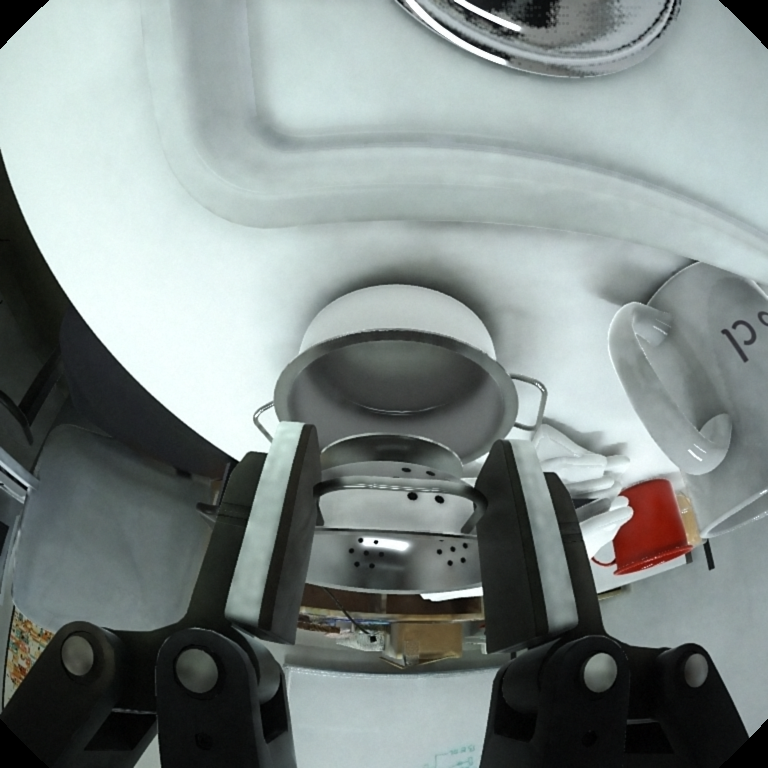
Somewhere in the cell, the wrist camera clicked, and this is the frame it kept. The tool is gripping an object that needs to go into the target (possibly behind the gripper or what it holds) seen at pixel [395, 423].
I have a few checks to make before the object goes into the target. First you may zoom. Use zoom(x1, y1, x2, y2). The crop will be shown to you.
zoom(80, 260, 520, 700)
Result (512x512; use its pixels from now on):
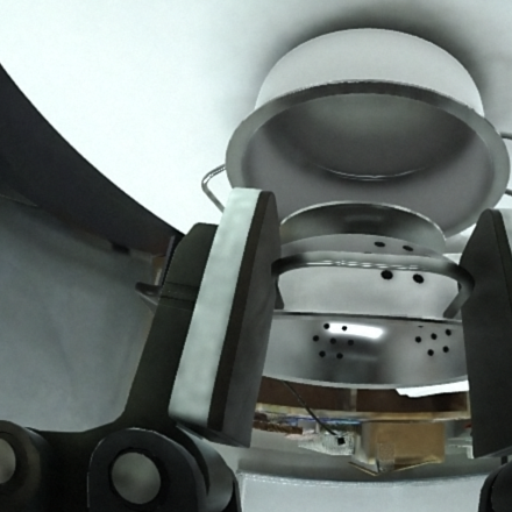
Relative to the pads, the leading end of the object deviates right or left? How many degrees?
0°
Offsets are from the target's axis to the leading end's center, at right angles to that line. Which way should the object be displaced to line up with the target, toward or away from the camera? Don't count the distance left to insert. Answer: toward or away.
toward
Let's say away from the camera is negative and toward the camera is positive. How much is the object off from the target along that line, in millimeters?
-4.6 mm
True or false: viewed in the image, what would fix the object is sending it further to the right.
True
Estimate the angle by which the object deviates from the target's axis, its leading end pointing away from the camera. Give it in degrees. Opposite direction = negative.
+1
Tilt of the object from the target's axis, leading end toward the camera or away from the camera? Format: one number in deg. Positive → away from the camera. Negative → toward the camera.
+1
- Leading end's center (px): (360, 247)
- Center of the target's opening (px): (366, 190)
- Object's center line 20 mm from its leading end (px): (357, 303)
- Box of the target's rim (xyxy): [239, 95, 495, 246]
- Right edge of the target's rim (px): (491, 193)
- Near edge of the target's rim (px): (370, 94)
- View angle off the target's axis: 56°
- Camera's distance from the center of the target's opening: 14.3 cm
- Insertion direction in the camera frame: [0.05, -0.76, 0.64]
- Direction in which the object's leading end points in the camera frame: [0.05, -0.75, 0.66]
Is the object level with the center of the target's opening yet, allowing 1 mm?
No
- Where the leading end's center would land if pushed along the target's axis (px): (362, 197)
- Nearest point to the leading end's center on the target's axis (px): (364, 241)
